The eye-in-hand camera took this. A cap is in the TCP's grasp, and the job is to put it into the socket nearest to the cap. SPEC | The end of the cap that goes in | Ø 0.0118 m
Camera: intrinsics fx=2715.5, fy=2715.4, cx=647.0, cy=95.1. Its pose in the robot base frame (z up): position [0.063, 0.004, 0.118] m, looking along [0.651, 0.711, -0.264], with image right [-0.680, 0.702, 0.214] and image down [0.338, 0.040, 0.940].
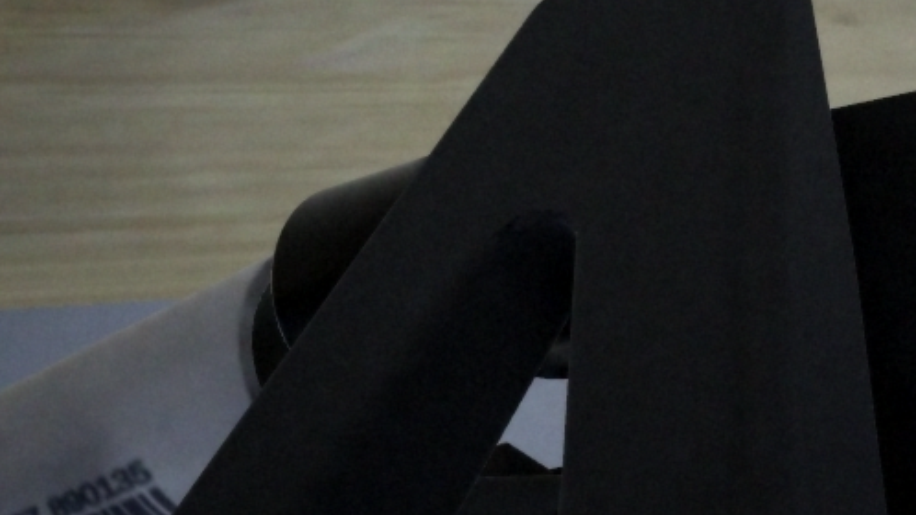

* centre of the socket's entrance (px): (342, 359)
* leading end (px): (350, 296)
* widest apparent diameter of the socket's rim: 217 px
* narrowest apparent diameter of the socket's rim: 163 px
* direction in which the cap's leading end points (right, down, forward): [-0.73, 0.23, 0.64]
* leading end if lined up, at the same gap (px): (414, 327)
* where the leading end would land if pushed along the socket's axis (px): (278, 330)
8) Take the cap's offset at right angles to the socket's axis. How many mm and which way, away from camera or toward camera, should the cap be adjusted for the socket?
3 mm away from the camera.
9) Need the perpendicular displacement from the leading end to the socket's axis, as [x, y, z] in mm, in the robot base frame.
[0.0, 4.1, 1.8]
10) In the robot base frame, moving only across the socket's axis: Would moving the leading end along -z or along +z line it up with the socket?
+z
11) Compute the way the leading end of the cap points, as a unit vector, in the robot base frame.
[0.99, -0.04, -0.11]
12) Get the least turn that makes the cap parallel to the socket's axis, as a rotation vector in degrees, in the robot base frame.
[0, -6, 3]
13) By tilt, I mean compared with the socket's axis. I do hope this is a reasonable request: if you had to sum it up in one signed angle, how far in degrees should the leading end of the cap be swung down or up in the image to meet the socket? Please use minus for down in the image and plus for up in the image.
-6.4°
